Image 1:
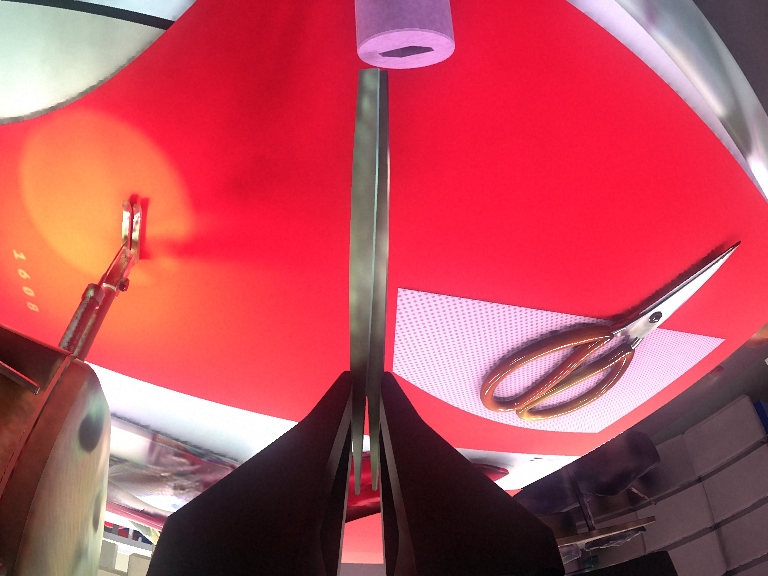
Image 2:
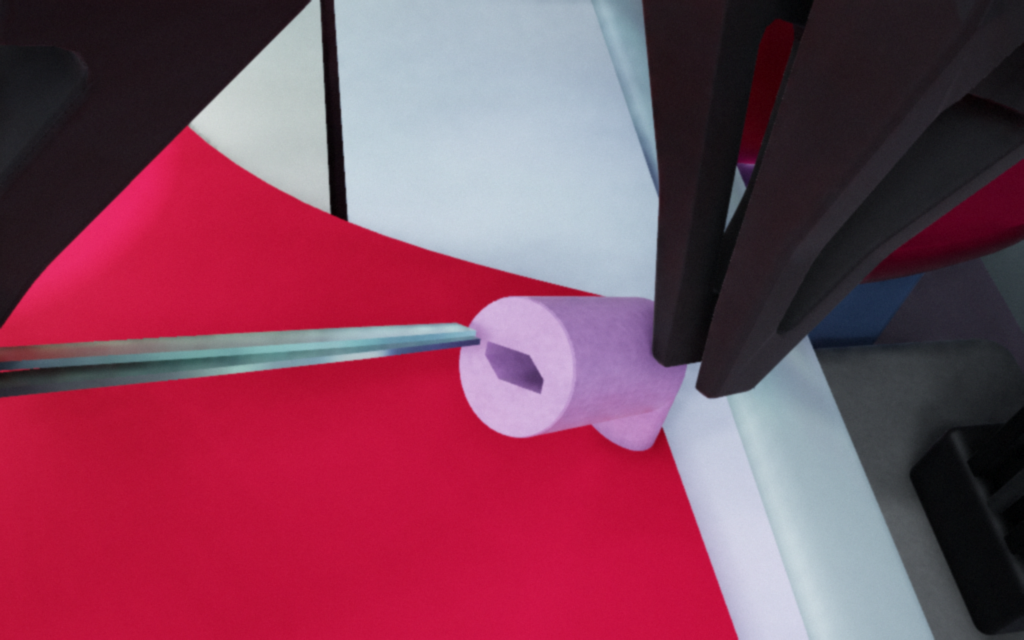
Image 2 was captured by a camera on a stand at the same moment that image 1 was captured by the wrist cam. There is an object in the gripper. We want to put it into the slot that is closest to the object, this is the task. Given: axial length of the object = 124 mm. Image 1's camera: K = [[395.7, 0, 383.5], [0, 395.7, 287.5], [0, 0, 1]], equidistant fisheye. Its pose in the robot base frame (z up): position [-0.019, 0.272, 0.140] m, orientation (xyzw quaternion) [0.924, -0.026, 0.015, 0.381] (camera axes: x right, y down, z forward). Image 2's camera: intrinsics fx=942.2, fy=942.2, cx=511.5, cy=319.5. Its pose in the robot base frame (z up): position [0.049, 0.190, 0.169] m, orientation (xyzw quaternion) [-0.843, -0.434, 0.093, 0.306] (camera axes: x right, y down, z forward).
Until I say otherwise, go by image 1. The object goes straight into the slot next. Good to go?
No. Tilt the object's rear end 5° to the right and 7° nearer to the camera, pivoting on its leading end. Shift the object 7.9 mm to the right. Then guide it straight in.
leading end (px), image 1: [373, 69]
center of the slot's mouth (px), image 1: [406, 51]
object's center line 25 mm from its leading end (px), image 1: [370, 172]
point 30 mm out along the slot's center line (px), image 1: [414, 172]
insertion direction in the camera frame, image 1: [-0.06, -0.98, -0.17]
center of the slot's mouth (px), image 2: [513, 367]
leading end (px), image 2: [468, 333]
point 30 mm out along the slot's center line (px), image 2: [385, 379]
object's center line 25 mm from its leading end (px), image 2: [341, 343]
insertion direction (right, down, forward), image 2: [0.58, -0.02, 0.81]
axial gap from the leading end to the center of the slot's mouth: 4.4 mm
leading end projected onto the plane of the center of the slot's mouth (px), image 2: [485, 332]
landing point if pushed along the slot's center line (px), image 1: [372, 52]
